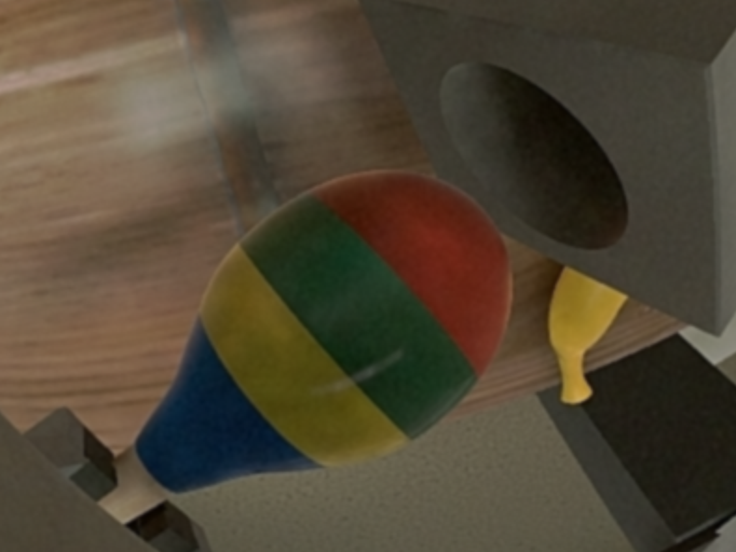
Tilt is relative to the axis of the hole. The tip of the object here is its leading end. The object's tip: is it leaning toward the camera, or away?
toward
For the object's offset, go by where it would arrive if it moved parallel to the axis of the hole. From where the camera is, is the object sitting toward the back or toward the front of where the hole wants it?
front
